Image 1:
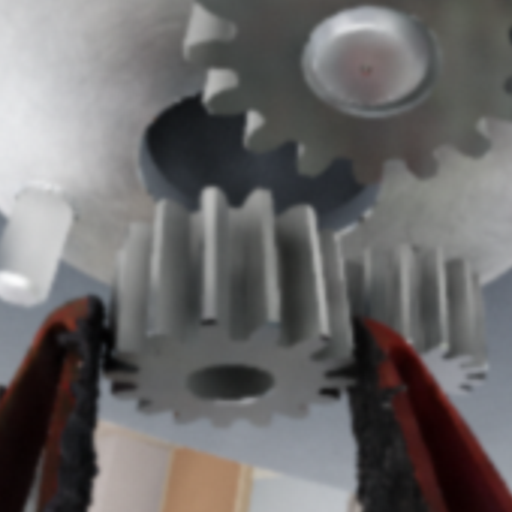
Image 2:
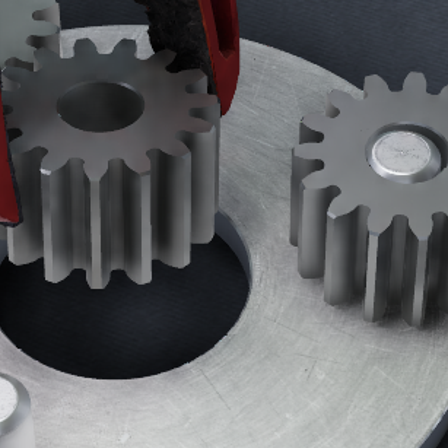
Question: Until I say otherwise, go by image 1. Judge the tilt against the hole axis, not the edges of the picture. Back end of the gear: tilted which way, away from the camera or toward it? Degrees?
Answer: Toward the camera, 5.2°
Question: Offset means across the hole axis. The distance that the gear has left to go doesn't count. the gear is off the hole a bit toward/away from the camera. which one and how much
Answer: away, 1 mm
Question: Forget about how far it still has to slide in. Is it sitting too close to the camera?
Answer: No
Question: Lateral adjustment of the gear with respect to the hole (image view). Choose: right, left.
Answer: Right
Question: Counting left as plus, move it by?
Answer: -4 mm
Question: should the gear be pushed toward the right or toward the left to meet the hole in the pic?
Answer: toward the right
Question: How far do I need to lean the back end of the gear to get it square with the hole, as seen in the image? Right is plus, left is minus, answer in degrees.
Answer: -7.4°
